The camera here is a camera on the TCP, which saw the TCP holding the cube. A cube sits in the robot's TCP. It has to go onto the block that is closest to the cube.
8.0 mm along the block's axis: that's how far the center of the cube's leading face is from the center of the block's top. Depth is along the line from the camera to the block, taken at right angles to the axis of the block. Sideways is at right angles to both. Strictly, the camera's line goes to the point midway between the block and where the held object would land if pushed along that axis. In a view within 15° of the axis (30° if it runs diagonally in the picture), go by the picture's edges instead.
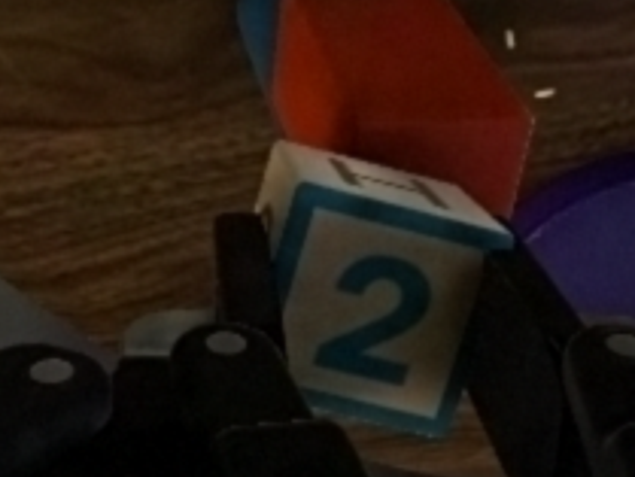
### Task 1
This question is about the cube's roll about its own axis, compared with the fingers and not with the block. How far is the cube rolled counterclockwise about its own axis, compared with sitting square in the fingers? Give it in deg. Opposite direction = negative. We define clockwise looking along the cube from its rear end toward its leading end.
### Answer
-13
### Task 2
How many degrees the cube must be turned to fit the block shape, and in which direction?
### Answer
14° counterclockwise
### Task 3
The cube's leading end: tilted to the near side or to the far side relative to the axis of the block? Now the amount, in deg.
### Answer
far side, 22°
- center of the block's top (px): (433, 198)
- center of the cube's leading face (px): (339, 252)
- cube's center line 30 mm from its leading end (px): (374, 314)
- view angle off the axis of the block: 40°
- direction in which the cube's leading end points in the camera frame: [-0.04, -0.25, 0.97]
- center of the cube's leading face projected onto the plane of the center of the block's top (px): (328, 222)
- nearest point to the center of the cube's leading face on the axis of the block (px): (448, 227)
